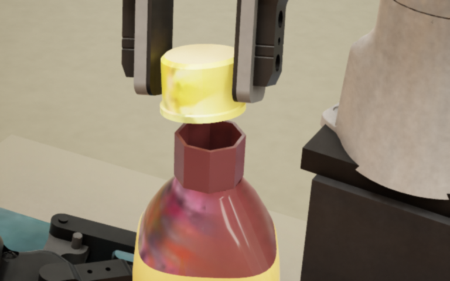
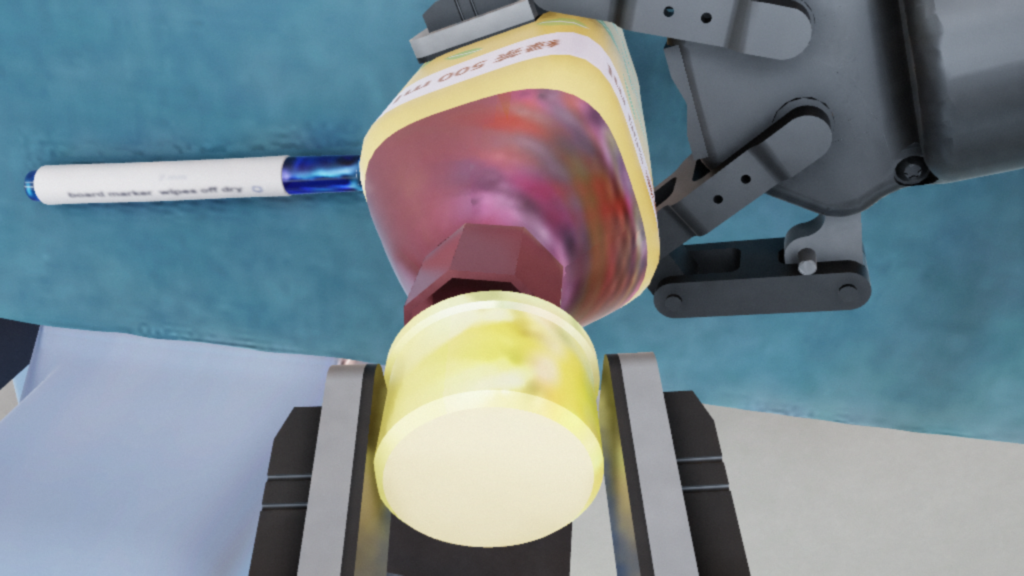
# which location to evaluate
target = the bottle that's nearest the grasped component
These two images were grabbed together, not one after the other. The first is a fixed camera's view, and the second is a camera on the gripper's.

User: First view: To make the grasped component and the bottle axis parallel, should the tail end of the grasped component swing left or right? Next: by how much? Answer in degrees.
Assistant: Right, 4 degrees

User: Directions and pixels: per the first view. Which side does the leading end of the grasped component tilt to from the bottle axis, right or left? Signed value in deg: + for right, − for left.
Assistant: +4

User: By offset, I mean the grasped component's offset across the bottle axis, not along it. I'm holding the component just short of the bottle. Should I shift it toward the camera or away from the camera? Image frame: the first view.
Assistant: I should shift it toward the camera.

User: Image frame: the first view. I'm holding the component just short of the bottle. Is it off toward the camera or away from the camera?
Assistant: It's off away from the camera.

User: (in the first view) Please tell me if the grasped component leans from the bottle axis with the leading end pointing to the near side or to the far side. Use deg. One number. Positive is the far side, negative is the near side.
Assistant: -9

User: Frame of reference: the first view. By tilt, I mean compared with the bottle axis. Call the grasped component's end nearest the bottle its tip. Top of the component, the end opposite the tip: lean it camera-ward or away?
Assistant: Camera-ward
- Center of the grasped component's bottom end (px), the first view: x=203, y=109
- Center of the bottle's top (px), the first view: x=210, y=133
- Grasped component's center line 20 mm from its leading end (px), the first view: x=200, y=60
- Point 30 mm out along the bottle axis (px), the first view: x=213, y=64
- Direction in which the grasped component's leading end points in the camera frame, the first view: [0.03, 0.92, 0.38]
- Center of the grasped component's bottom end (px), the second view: x=492, y=373
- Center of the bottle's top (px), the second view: x=480, y=341
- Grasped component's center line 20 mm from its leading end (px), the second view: x=492, y=468
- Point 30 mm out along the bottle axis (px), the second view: x=451, y=455
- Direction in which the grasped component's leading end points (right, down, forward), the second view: [-0.02, -0.56, 0.83]
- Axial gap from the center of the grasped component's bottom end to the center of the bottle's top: 9.9 mm
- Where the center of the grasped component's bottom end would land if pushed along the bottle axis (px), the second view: x=499, y=341
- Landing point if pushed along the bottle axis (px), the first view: x=202, y=132
